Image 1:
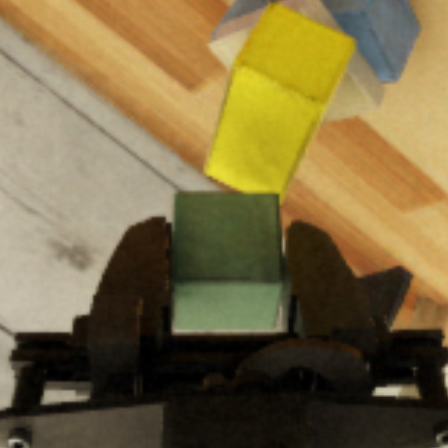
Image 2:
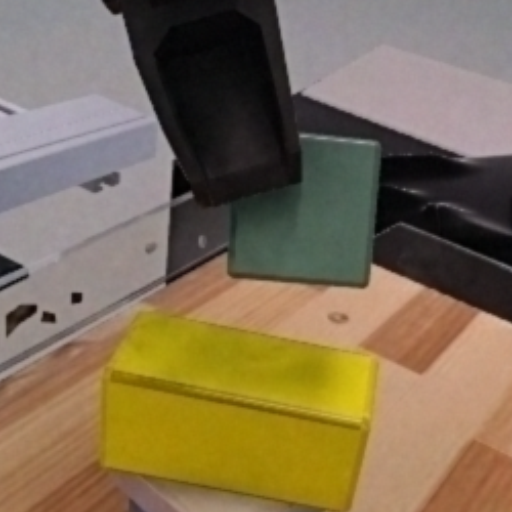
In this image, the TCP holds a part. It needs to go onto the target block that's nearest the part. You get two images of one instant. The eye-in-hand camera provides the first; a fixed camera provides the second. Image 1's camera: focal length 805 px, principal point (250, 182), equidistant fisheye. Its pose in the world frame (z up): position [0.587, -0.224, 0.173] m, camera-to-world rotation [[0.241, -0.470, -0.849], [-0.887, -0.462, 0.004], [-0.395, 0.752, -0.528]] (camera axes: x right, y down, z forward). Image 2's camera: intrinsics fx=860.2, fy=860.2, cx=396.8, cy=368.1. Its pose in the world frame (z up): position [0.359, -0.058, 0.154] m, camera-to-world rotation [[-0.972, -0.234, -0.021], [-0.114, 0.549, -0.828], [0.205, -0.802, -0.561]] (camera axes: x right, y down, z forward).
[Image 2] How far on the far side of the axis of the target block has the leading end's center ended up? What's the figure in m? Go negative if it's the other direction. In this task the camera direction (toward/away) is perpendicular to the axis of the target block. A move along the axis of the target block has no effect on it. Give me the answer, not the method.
0.0007
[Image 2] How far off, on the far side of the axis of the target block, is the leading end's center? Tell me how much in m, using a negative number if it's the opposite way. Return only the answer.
0.0007
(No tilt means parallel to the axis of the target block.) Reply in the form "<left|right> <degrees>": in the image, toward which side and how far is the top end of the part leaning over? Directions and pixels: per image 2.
left 4.4
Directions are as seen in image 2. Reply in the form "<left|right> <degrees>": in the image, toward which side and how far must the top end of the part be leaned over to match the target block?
right 4.4
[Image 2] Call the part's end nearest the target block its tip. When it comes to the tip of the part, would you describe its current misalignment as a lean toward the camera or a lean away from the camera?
Toward
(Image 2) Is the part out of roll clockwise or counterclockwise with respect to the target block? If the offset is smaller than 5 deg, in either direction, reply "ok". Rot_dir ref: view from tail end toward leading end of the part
Counterclockwise
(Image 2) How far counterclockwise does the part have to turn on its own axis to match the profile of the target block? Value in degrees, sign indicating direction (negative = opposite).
-8.3
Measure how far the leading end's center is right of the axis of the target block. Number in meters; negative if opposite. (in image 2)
0.0074
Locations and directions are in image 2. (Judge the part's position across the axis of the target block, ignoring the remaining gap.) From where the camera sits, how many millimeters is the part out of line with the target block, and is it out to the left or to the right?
7.4 mm, to the right
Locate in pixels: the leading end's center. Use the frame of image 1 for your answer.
(224, 218)
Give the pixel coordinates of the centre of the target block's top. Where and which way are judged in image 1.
(256, 145)
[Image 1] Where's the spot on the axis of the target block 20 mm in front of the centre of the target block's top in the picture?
(229, 195)
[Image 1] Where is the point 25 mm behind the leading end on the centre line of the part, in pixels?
(226, 293)
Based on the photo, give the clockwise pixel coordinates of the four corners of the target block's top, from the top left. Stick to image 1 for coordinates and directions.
(231, 64), (325, 108), (277, 211), (201, 175)
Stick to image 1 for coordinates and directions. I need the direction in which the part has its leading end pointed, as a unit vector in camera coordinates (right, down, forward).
[-0.04, -0.80, 0.60]
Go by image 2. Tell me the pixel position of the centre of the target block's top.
(250, 362)
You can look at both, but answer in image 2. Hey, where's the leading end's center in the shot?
(295, 278)
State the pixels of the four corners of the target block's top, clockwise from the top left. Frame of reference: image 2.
(139, 305), (379, 354), (371, 424), (100, 370)
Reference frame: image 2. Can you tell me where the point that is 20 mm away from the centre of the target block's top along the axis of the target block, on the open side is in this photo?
(259, 288)
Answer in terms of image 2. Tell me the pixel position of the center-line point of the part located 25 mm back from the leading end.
(304, 161)
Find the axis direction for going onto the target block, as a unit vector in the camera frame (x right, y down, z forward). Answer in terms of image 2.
[-0.20, 0.80, 0.56]
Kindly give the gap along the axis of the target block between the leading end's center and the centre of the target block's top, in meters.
0.0236 m
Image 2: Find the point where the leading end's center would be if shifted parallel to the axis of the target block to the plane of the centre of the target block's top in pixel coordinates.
(281, 365)
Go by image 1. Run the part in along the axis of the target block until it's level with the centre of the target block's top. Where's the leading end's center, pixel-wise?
(256, 159)
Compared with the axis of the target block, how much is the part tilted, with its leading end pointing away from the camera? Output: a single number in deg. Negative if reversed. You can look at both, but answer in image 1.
9.4
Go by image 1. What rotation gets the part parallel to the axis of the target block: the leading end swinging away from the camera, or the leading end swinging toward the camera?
Toward
